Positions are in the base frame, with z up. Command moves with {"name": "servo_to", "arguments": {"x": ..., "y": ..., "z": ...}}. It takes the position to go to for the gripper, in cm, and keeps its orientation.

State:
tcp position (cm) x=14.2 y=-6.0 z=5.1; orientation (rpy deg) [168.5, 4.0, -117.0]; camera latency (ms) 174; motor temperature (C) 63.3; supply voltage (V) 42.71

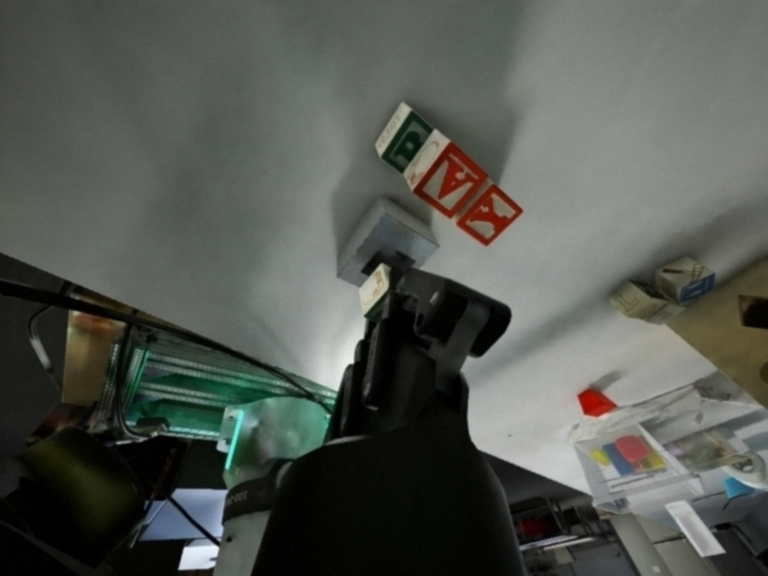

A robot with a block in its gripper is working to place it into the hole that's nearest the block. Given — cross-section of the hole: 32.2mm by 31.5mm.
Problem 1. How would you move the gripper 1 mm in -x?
{"name": "servo_to", "arguments": {"x": 14.1, "y": -6.0, "z": 5.1}}
